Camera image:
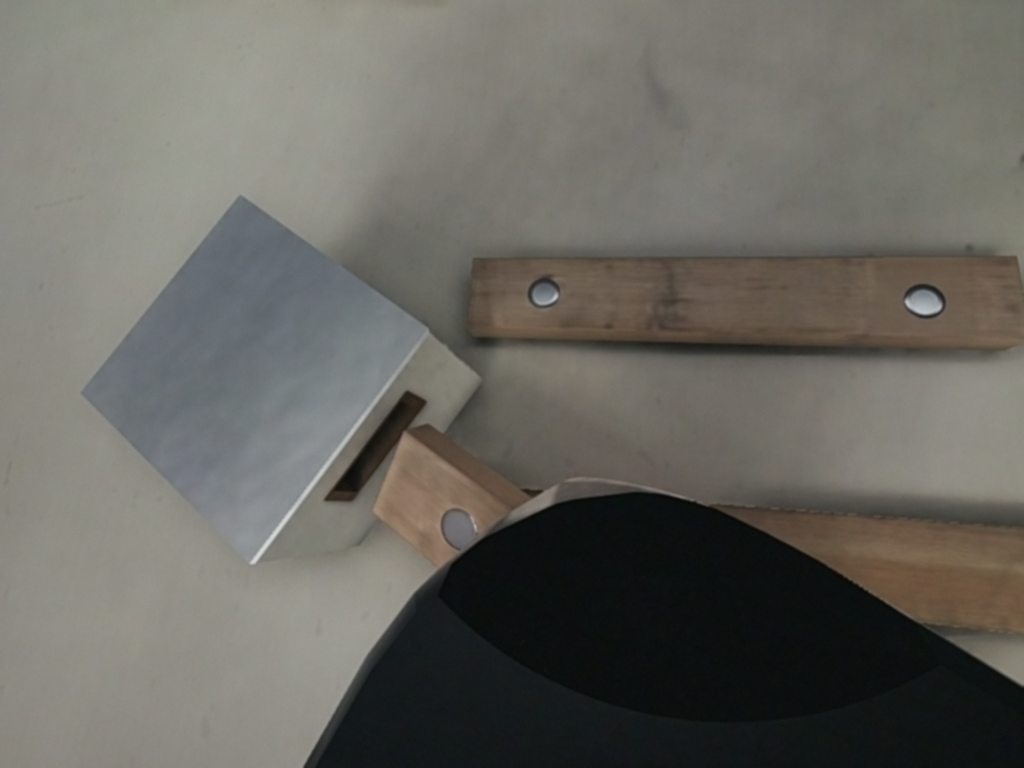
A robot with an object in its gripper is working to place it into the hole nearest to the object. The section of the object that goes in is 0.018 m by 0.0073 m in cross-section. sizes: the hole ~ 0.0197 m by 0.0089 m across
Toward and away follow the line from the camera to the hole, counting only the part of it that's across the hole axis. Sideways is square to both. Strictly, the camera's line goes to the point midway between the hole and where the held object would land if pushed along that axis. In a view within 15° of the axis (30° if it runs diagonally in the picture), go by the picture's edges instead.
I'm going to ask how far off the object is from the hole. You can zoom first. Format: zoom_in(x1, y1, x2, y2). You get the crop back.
zoom_in(330, 350, 550, 570)
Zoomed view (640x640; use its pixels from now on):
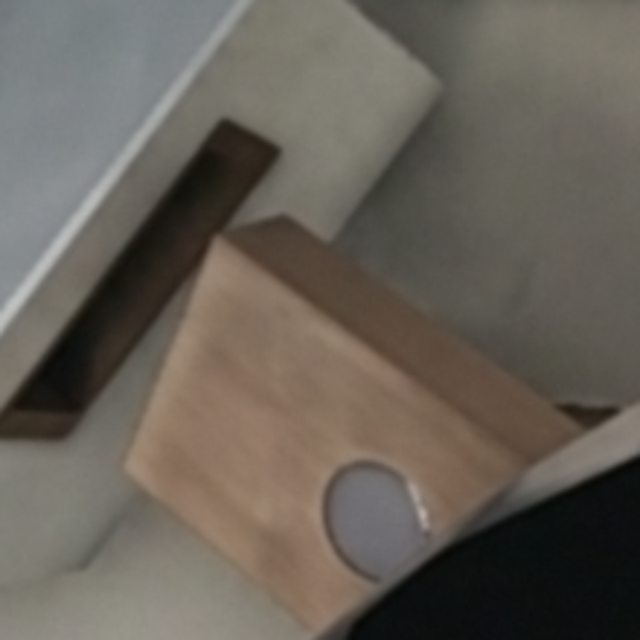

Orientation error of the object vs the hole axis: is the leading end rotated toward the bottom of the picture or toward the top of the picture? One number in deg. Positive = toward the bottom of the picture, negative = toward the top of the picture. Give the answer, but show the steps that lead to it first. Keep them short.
Leading end at [201, 339]
10 mm back along its center line: [320, 431]
If it were straight, that would be at [320, 438]
The difference has a component of 5.1 px toward the top of the picture
At about 17.06 px/mm, that's 5.1 / 17.06 = 0.3 mm
Its back end leans asin(0.3 / 10) = 2° that way, so its leading end points toward the bottom of the picture
Answer: 2

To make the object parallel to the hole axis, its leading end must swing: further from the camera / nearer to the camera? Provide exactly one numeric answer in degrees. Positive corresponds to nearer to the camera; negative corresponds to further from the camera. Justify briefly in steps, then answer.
If it were straight, the object would be seen about 70° from end-on
It's seen about 65° from end-on
Its back end leans 70 - 65 = 5° nearer to the camera, so its leading end points further from the camera
Answer: 5

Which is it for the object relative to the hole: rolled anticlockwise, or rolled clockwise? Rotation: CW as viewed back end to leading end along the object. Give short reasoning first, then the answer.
Across its leading end, its midline runs from [154, 451] to [250, 220]
Matched to the hole, that would run from [119, 459] to [282, 220]
So it's rolled about 25° anticlockwise
Answer: Anticlockwise

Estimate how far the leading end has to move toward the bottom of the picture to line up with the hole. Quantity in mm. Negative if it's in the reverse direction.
-0.2
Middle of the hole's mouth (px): [140, 285]
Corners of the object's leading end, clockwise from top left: [212, 231], [286, 210], [191, 434], [115, 469]
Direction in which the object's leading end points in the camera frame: [-0.79, -0.50, 0.35]
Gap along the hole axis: 5.5 mm
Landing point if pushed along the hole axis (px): [139, 287]
